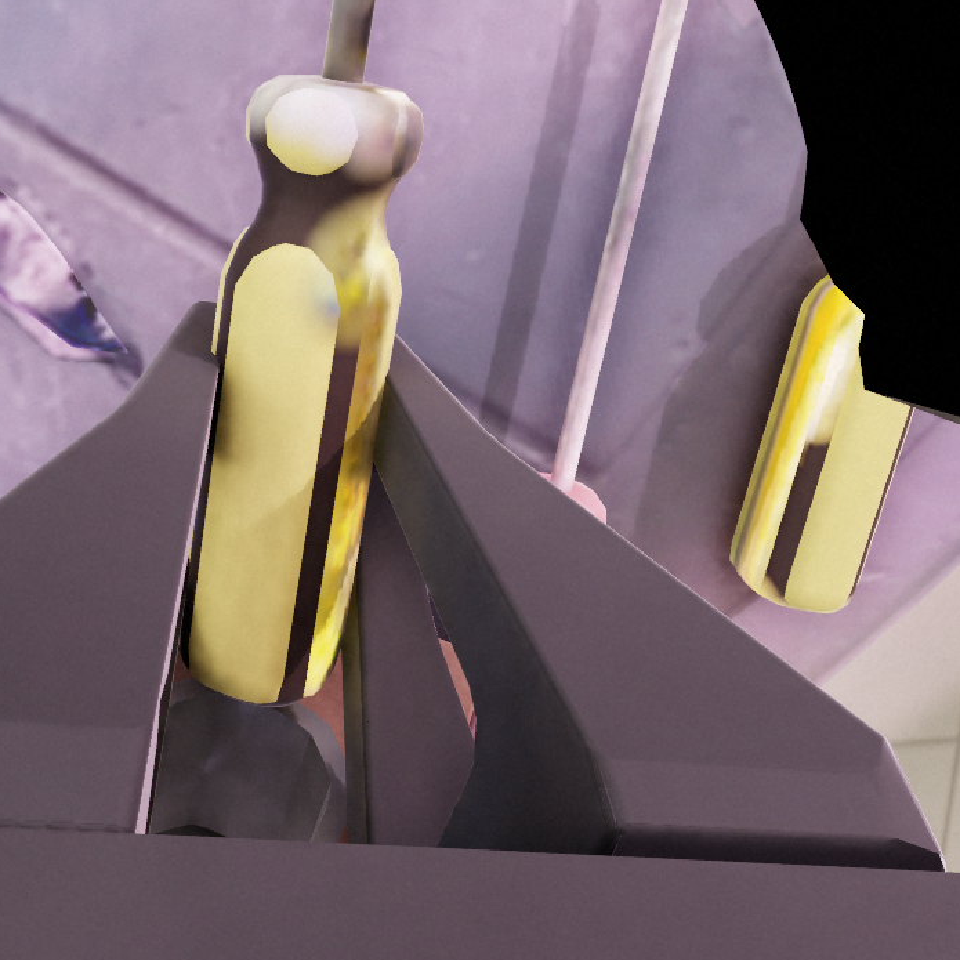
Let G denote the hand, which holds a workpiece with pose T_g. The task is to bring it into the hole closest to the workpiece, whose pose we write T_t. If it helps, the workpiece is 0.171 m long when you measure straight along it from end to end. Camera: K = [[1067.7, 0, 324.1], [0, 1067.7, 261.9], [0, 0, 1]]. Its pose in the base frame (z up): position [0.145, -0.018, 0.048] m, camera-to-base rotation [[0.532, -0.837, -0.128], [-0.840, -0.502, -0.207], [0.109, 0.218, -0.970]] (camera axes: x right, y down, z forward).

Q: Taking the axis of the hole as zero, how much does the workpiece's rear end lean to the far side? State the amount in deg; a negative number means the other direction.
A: 16
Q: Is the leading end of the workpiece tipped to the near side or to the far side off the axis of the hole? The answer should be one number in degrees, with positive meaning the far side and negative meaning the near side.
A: -16
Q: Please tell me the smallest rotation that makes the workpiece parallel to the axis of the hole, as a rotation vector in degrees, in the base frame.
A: [7, -16, -2]
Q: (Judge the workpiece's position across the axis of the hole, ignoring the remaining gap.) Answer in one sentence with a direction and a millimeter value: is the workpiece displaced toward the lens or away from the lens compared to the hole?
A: It is displaced 5 mm away from the lens.
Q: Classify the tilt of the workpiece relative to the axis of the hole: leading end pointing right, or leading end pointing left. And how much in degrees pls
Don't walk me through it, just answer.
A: right, 6°
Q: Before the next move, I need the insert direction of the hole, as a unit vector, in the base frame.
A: [-0.88, -0.35, -0.33]
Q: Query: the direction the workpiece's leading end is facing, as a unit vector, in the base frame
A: [-0.91, -0.41, -0.04]
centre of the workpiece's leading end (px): [254, 676]
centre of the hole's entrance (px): [230, 781]
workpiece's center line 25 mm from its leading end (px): [285, 467]
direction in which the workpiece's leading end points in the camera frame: [-0.14, 0.96, 0.24]
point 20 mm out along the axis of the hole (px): [263, 664]
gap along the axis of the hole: 11 mm
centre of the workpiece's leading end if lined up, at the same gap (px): [248, 718]
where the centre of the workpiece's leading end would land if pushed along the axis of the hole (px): [237, 738]
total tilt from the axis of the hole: 17°
